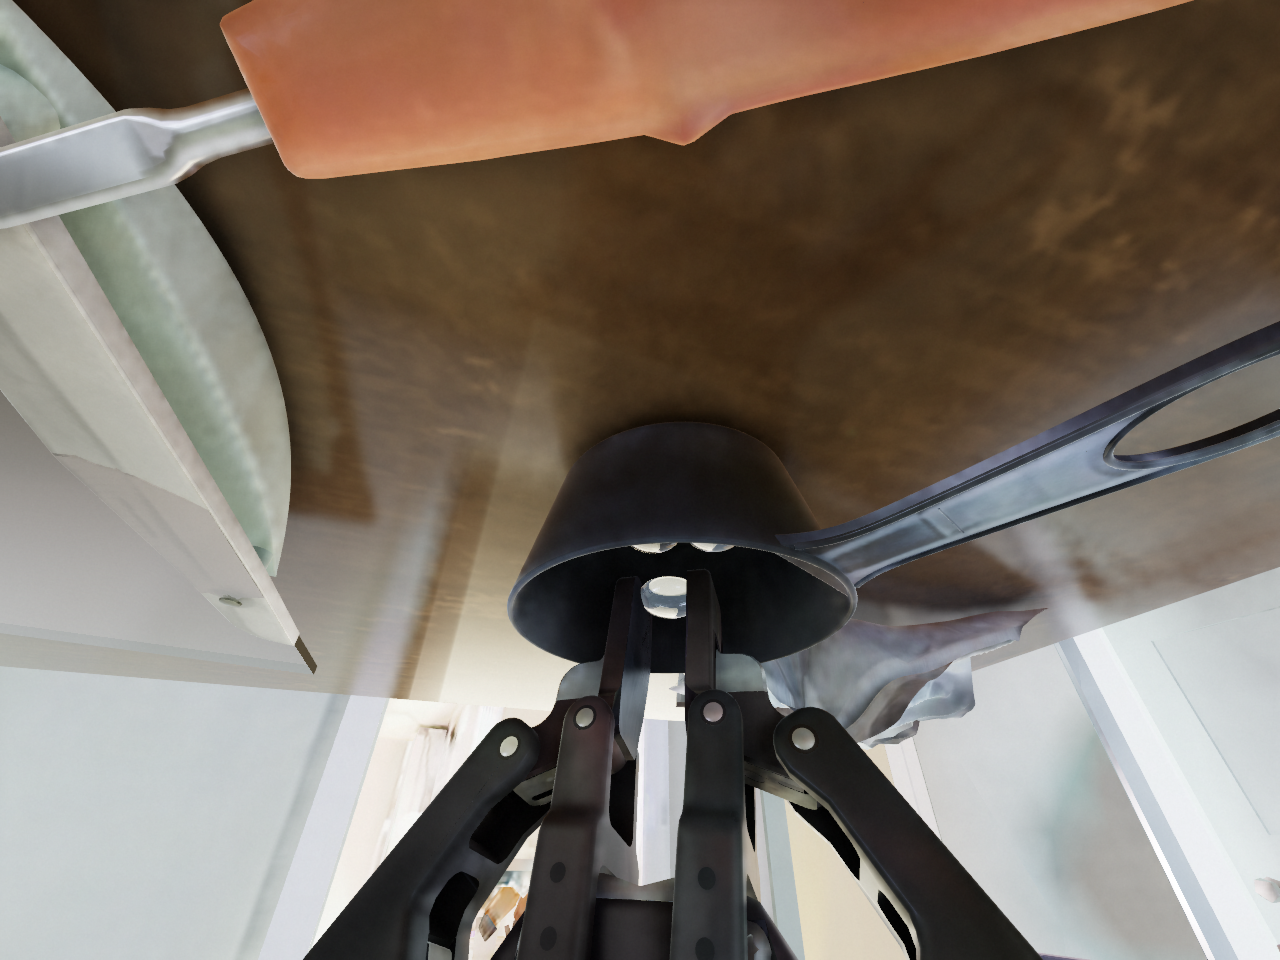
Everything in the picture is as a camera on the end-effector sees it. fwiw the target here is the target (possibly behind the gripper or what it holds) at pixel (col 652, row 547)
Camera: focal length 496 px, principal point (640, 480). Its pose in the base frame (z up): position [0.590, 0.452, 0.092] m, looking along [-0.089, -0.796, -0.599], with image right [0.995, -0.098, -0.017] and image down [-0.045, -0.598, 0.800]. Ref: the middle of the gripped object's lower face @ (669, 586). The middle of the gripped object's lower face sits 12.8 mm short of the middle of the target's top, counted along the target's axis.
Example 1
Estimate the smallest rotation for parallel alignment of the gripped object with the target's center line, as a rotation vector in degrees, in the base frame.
[1, 1, 0]
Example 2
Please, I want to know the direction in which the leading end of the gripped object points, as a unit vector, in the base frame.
[0.02, -0.02, -1.00]
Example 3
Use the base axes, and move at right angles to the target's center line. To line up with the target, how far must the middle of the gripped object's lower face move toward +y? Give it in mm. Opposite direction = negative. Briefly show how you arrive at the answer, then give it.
Move to the right ≈ -5.4 mm, along [1.00, -0.06, 0.00]
Move away from the viewer ≈ -2.1 mm, along [-0.06, -1.00, 0.00]
y: -5.4 × -0.06 + -2.1 × -1.0 = 2.4 mm
Answer: 2.4
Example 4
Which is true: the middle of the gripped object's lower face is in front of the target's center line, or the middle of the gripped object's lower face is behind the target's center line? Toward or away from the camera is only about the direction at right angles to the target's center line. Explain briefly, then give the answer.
Leading end at (669, 586), target at (652, 547)
Gap along the axis ≈ 12.8 mm
Pushed straight on, it lands at (668, 550)
Its miss has a component of 3.2 px away from the viewer
Scale that way ≈ 1.49 px/mm
Offset = 3.2 / 1.49 = 2.1 mm
Answer: Behind
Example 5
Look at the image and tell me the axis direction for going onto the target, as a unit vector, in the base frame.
[0.00, 0.00, -1.00]
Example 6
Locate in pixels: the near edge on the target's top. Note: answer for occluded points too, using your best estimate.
(652, 538)
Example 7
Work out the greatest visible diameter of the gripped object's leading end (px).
57
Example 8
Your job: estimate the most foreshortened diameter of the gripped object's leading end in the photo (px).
25
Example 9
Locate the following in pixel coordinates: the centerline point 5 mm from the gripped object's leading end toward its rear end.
(669, 601)
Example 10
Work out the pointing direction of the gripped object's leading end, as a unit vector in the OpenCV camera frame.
[0.04, -0.79, 0.62]
